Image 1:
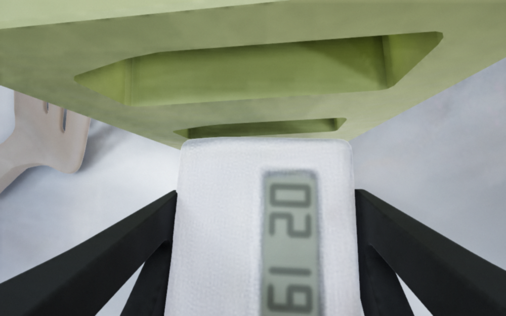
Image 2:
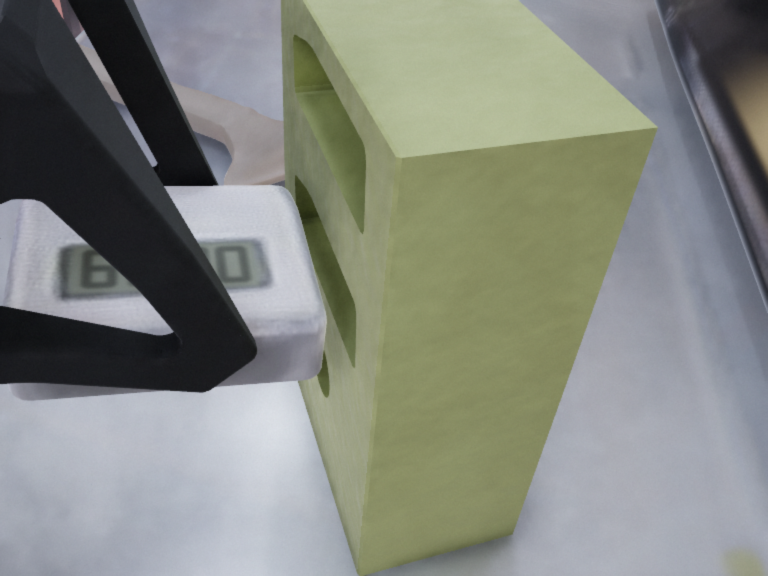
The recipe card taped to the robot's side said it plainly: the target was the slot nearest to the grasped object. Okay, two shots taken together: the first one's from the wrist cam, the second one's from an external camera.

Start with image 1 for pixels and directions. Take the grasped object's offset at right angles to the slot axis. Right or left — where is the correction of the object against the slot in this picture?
Left

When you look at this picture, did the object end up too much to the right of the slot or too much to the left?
right

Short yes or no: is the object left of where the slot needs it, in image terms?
No

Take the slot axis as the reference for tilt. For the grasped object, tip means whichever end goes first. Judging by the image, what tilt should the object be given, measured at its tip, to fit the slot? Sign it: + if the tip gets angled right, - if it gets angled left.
-4°

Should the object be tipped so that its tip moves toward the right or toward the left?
Its tip should move toward the left.

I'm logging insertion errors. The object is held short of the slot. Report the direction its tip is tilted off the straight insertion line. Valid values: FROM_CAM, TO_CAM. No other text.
FROM_CAM

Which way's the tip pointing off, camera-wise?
Away from the camera.

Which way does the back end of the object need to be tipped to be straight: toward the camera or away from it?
The back end needs to be tipped away from the camera.
